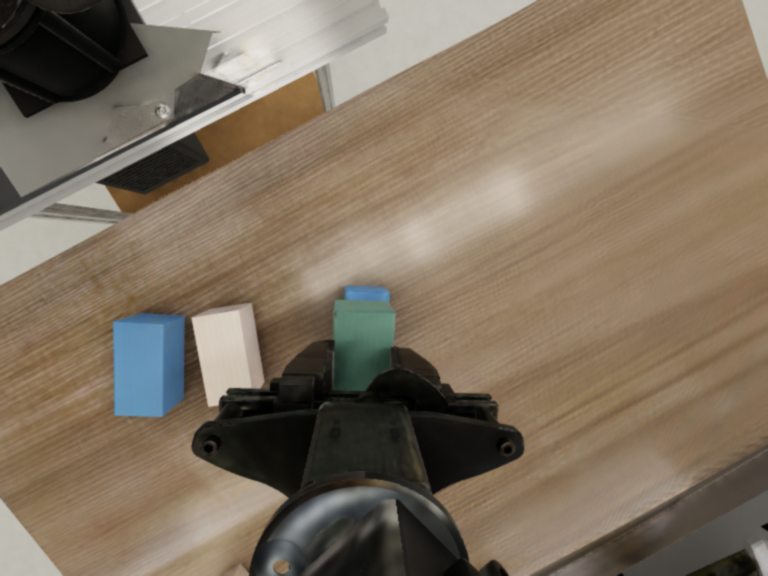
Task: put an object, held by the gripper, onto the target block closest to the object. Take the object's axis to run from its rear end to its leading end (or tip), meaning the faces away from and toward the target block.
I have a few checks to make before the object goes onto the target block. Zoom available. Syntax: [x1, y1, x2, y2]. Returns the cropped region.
[230, 260, 420, 450]
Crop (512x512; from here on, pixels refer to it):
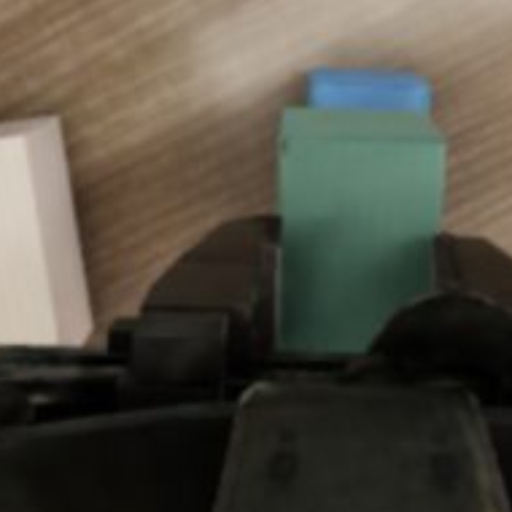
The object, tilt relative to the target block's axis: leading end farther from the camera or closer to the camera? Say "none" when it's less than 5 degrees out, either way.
none
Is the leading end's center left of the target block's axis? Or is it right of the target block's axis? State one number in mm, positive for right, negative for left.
-4.3
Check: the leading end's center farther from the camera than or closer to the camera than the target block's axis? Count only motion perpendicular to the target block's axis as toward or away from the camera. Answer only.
farther
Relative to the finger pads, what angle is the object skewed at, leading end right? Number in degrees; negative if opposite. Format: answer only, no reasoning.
-1
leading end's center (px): (348, 249)
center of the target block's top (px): (364, 206)
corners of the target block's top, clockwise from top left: (310, 79), (431, 85), (415, 327), (298, 324)
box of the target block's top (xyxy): [298, 79, 431, 327]
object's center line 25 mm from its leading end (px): (351, 294)
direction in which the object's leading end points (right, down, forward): [-0.09, -0.16, 0.98]
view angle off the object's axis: 19 degrees
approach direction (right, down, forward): [-0.08, -0.12, 0.99]
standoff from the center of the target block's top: 27.9 mm
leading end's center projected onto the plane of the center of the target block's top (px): (347, 213)
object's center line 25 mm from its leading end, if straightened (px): (350, 290)
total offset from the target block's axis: 4.5 mm
